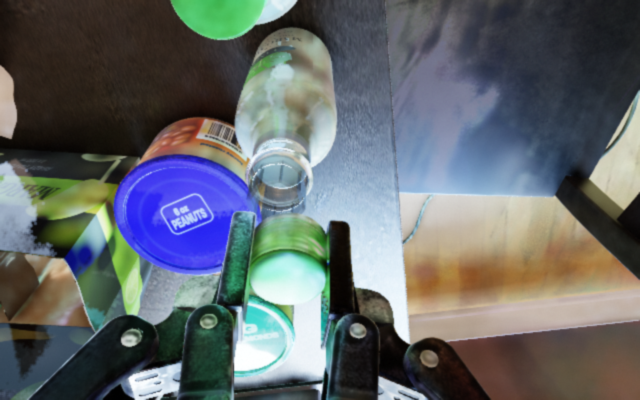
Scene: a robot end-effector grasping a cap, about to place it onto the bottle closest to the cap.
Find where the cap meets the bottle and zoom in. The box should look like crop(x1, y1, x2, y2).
crop(200, 150, 370, 320)
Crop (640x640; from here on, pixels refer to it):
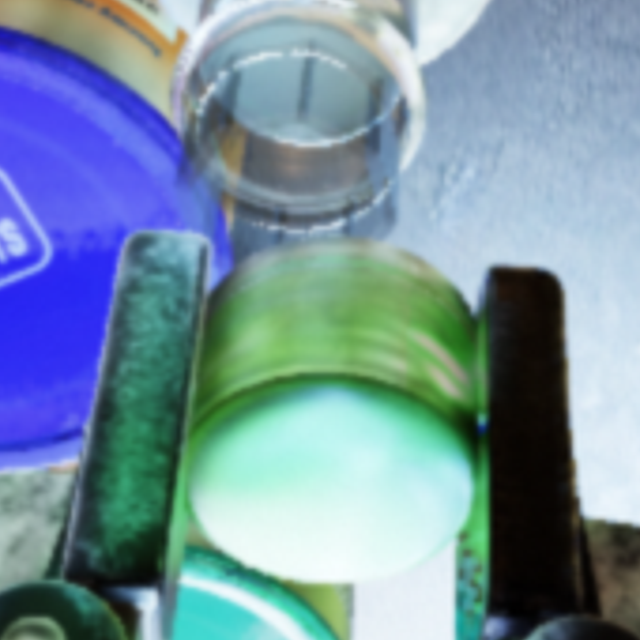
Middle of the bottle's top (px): [286, 206]
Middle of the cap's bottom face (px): [338, 343]
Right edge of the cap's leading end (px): [478, 355]
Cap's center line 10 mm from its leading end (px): [332, 421]
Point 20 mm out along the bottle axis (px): [269, 340]
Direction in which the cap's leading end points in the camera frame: [-0.01, -0.60, 0.80]
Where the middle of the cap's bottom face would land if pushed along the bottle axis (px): [341, 290]
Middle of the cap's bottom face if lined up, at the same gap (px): [280, 256]
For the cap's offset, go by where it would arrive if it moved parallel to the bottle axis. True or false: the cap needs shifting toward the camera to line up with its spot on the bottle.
True
